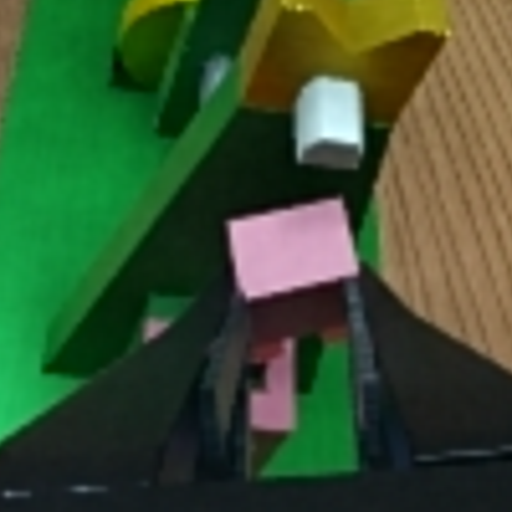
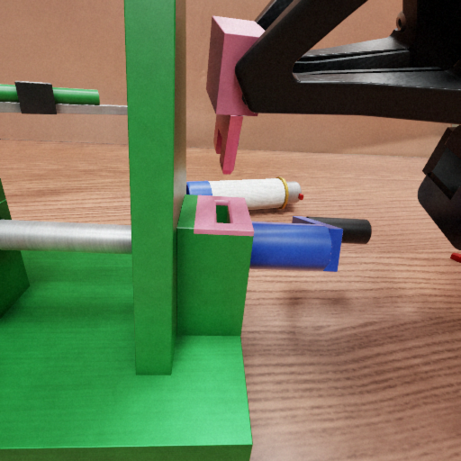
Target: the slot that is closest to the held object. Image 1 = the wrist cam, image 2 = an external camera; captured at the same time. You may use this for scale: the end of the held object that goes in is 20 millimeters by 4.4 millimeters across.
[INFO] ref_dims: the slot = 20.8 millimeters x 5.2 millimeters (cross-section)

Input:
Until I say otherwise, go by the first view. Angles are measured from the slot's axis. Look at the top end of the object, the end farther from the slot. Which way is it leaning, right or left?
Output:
Left
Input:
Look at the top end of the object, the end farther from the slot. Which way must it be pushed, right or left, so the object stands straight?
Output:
Right
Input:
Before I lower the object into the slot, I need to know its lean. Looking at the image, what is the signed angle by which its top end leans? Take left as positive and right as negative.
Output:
18°
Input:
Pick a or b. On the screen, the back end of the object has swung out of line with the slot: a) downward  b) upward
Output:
a
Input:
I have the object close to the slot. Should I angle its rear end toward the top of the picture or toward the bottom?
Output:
Top
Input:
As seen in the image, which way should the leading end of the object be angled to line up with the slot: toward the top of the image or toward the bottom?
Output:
bottom
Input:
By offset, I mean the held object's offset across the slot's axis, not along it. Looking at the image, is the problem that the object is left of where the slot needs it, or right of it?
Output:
It's right of it.
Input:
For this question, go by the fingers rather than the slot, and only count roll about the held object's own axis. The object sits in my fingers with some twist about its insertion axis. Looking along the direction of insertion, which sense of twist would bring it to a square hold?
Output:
Clockwise
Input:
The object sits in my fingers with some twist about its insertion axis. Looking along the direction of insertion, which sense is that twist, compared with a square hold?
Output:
Counterclockwise
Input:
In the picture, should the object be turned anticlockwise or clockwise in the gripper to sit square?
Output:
clockwise
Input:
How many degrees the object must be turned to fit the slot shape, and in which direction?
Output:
11° clockwise
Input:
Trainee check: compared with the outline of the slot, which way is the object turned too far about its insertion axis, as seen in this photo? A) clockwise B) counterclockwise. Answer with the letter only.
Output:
B
